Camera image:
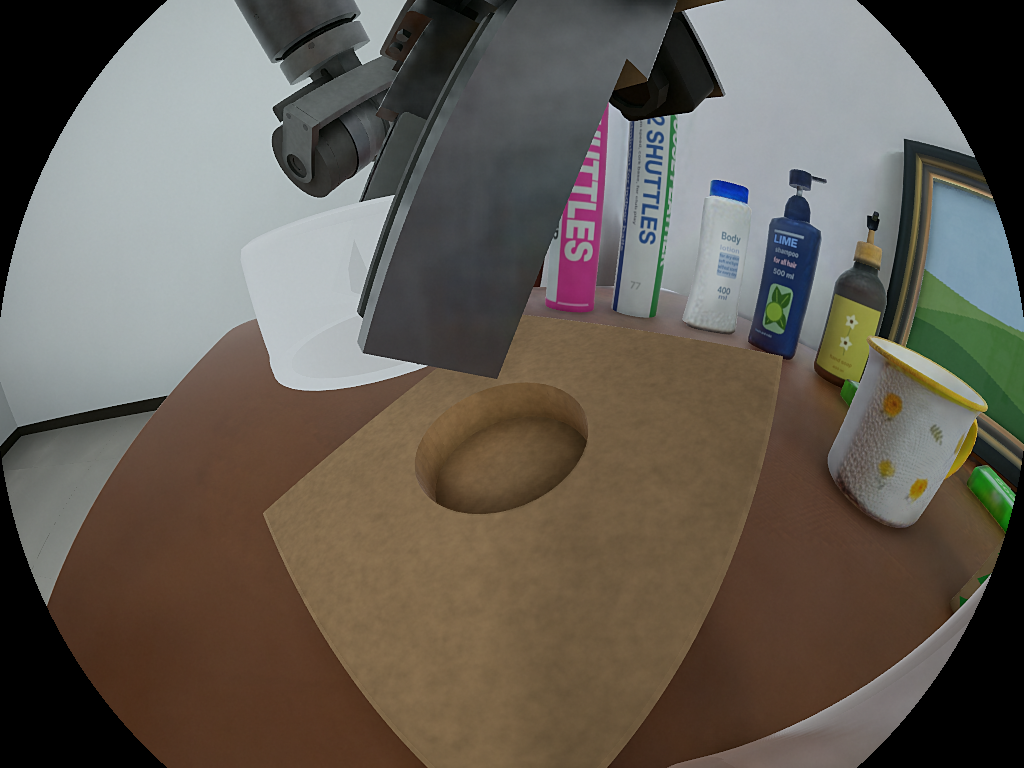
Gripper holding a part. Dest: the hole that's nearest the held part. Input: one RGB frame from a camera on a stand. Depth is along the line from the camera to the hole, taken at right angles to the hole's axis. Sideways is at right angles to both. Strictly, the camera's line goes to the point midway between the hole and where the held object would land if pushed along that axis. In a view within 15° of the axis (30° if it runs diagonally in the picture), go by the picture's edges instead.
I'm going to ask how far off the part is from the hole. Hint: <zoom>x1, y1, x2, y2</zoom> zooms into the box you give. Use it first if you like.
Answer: <zoom>220, 110, 850, 740</zoom>
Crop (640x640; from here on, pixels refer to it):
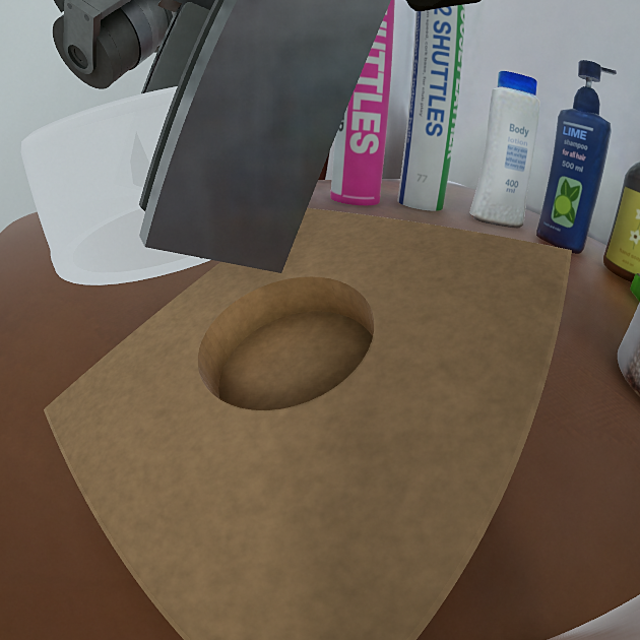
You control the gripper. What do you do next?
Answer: Swing the part's rear end 10° left and 2° to the near side, pivoting on its leading end. Shift the part 11 mm right and 2 mm to the far side. Then slide it straight in.
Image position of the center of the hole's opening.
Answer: [281, 332]
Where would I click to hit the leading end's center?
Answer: [167, 223]
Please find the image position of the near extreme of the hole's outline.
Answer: [319, 396]
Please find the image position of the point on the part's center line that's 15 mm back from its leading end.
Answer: [147, 135]
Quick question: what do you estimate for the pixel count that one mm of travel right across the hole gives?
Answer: 4.5
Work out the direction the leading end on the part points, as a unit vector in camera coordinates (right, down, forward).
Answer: [0.11, 0.87, 0.48]
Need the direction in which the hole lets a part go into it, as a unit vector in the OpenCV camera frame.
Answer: [0.26, 0.79, 0.55]
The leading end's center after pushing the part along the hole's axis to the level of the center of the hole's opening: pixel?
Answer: [238, 360]
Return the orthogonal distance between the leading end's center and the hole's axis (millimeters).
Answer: 11
